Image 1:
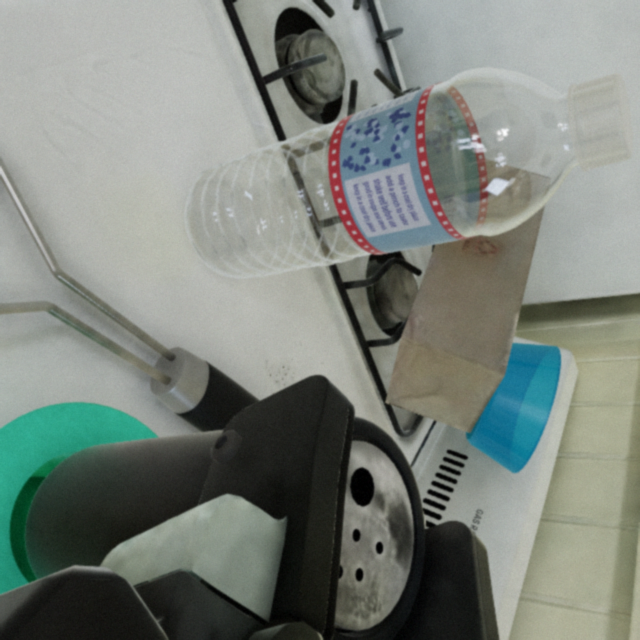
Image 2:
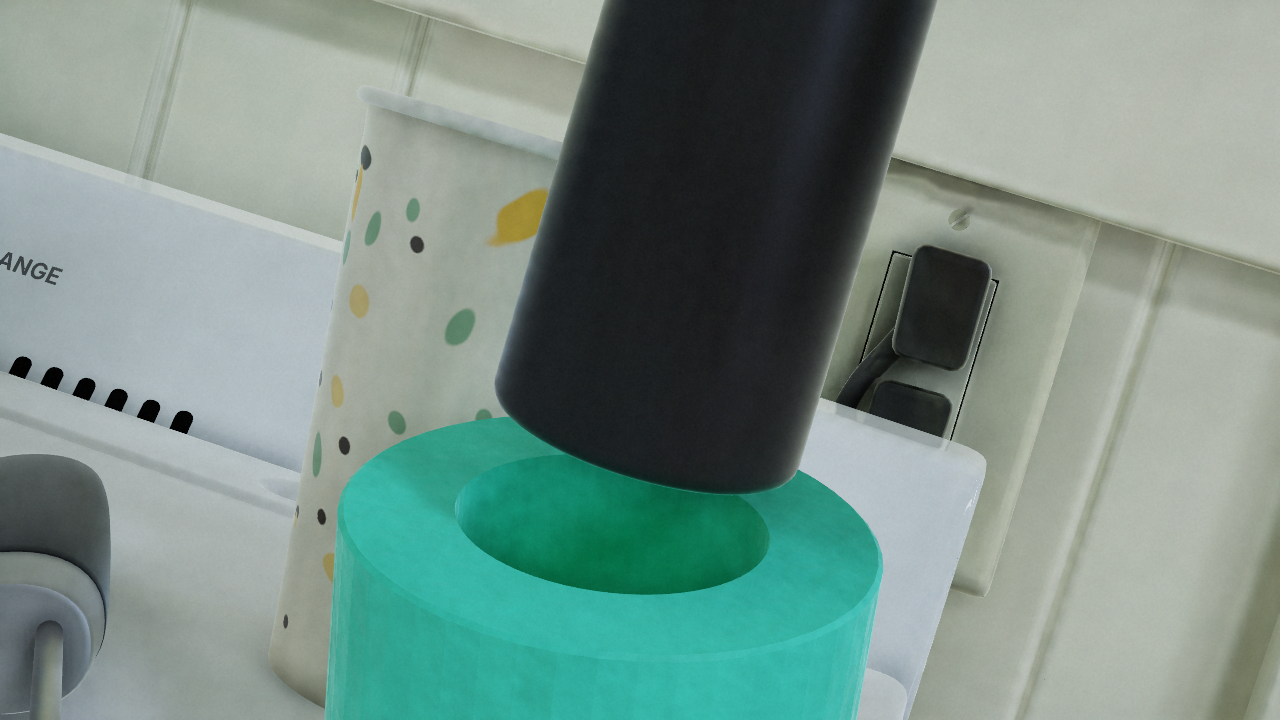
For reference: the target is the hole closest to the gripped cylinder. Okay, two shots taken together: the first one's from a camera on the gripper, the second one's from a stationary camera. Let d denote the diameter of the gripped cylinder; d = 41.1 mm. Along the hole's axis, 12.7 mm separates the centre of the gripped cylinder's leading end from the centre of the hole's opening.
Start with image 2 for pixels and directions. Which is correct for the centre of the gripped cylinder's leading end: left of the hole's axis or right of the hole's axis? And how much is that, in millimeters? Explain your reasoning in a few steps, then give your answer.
Leading end at (643, 435), hole at (613, 518)
Gap along the axis ≈ 12.7 mm
Pushed straight in, it lands at (632, 523)
Its miss has a component of 19.5 px right
Scale that way ≈ 7.53 px/mm
Offset = 19.5 / 7.53 = 2.6 mm
Final answer: Right, 2.6 mm
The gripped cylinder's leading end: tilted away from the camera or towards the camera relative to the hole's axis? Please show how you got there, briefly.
If it were straight, the gripped cylinder would be seen about 67° from end-on
It's seen about 73° from end-on
Its rear end leans 73 - 67 = 6° away from the camera, so its leading end points towards the camera
Final answer: Towards
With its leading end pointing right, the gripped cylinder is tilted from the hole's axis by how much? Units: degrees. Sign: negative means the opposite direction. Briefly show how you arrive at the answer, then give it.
Leading end at (643, 435)
50 mm back along its center line: (752, 62)
If it were straight, that would be at (690, 55)
The difference has a component of 63.1 px right
At about 8.19 px/mm, that's 63.1 / 8.19 = 7.7 mm
Its rear end leans asin(7.7 / 50) = 9° that way, so its leading end points left
Final answer: -9
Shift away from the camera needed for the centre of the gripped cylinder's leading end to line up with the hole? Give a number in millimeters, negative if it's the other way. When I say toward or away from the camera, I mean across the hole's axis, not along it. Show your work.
Image 2: leading end at (643, 435), hole at (613, 518)
Image 1: leading end at (102, 521), hole at (87, 521)
Let g be the gap along the axis, d the offset away from image 2's camera, and s the offset to the right in image 2
s ≈ 2.6 mm
In image 2 it looks 11.3 mm out along the axis: 0.9 g + 0.43 d = 11.3
In image 1 it looks 1.2 mm across the axis (down is positive): 0.78 d + 0.63 s = 1.2
Solving: g = 12.8 mm, d = -0.6 mm
Final answer: +0.6
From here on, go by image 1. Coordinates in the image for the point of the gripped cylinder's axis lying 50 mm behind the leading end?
(210, 525)
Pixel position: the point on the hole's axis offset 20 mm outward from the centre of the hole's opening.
(122, 509)
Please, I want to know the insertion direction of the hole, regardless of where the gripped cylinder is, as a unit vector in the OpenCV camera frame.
[-0.71, 0.38, 0.59]
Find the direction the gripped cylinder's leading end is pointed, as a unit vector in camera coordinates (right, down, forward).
[-0.72, 0.22, 0.66]
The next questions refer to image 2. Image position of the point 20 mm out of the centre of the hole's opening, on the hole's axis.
(629, 379)
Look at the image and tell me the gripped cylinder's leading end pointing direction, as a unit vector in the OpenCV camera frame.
[-0.27, 0.93, 0.26]
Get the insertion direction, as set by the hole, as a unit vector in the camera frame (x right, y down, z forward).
[-0.11, 0.93, 0.35]
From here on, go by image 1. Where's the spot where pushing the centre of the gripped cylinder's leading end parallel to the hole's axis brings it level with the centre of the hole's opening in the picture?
(80, 528)
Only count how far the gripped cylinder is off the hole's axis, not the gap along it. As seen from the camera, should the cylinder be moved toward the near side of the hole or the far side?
far
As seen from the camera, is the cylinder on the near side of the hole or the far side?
near
